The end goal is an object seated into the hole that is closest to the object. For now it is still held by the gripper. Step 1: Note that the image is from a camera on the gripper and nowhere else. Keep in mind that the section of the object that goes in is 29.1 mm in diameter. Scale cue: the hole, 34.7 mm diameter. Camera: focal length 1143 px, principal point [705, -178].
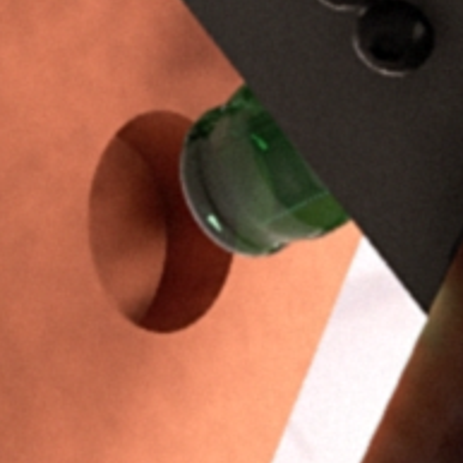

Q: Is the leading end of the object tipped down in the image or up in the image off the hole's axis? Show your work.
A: Leading end at [233, 186]
10 mm back along its center line: [281, 160]
If it were straight, that would be at [285, 173]
The difference has a component of 13.9 px up in the image
At about 6.09 px/mm, that's 13.9 / 6.09 = 2.3 mm
Its back end leans asin(2.3 / 10) = 13° that way, so its leading end points down in the image
Answer: down
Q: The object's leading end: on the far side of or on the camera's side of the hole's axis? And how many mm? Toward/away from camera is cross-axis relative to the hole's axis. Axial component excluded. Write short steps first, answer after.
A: Leading end at [233, 186], hole at [168, 217]
Gap along the axis ≈ 5.5 mm
Pushed straight in, it lands at [205, 193]
Its miss has a component of 39.7 px away from the camera
Scale that way ≈ 4.1 px/mm
Offset = 39.7 / 4.1 = 9.7 mm
Answer: far side, 9.7 mm
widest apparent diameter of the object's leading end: 154 px
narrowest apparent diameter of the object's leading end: 100 px
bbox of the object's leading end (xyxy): [175, 114, 286, 261]
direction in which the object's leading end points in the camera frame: [-0.86, 0.48, 0.14]
